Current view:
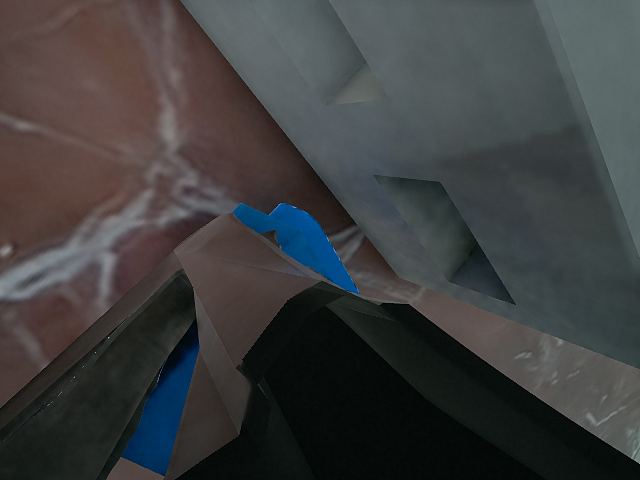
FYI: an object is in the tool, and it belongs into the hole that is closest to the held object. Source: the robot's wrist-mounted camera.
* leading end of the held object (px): (323, 253)
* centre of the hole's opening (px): (445, 240)
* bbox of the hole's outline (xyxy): [372, 174, 516, 305]
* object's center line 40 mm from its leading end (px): (167, 433)
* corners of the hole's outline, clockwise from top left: (372, 174), (440, 181), (516, 305), (448, 282)
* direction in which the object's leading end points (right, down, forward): [0.63, -0.71, 0.31]
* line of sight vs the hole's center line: 67°
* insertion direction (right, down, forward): [0.64, -0.73, 0.23]
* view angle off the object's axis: 73°
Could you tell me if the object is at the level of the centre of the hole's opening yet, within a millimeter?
no
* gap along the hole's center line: 17.6 mm
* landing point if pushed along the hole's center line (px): (380, 186)
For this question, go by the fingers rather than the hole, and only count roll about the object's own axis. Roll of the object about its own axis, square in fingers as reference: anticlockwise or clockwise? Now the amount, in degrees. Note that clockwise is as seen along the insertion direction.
clockwise, 14°
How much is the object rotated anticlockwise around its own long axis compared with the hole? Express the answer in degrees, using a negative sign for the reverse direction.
-15
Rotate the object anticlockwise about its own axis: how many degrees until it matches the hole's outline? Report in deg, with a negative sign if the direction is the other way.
15
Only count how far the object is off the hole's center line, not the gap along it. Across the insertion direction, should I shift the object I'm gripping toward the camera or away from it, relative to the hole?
I should shift it away from the camera.
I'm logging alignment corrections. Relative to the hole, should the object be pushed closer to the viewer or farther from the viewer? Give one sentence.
It should be pushed farther from the viewer.
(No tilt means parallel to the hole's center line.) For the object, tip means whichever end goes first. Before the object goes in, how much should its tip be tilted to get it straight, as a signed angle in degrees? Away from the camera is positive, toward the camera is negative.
-4°
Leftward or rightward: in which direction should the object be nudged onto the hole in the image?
Rightward
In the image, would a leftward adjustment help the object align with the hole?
No
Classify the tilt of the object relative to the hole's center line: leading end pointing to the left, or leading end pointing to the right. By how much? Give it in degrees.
0°
